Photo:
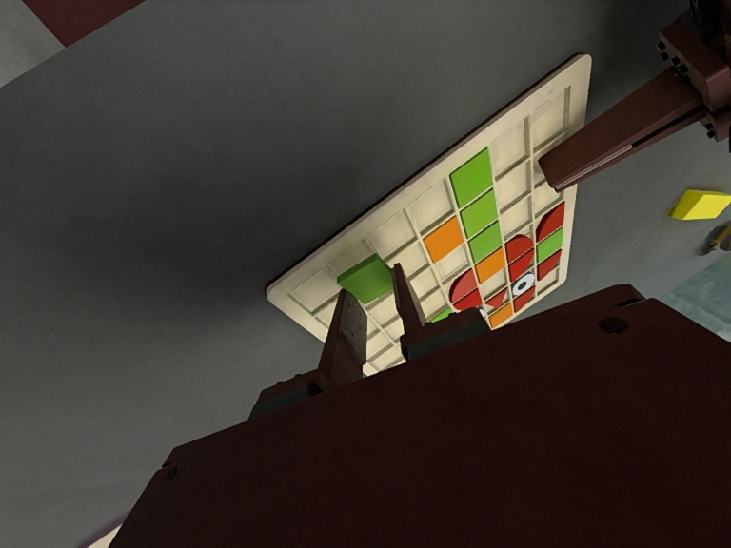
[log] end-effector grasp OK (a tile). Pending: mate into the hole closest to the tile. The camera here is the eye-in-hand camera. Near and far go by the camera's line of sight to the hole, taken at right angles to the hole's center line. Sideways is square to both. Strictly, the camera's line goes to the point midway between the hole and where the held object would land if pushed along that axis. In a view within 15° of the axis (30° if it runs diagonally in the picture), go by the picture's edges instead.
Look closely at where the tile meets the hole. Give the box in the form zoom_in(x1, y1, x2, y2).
zoom_in(310, 190, 450, 330)
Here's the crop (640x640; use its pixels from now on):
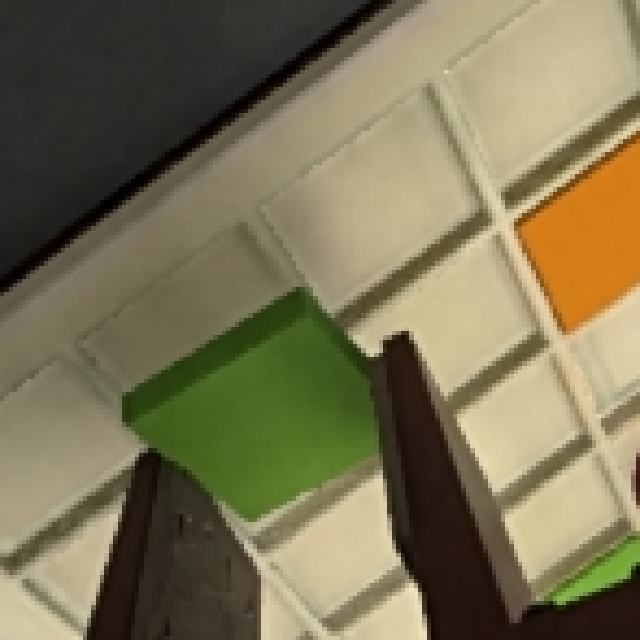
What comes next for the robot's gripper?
Swing the tile's rear end 16 degrees right, pivoting on its leading end. Roll it 9 degrees clockwise, as seen from its rear end. Move the tile 2.5 mm left and 3.5 mm to the far side. Then push it straight in.
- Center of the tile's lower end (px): (269, 401)
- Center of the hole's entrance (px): (207, 343)
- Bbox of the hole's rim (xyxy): [73, 218, 328, 455]
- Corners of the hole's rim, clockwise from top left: (73, 341), (245, 218), (328, 345), (173, 455)
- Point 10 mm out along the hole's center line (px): (235, 386)
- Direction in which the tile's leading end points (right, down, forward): [-0.14, -0.70, 0.70]
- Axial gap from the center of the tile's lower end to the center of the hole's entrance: 19.3 mm
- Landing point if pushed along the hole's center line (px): (212, 316)
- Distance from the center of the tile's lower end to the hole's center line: 4.3 mm
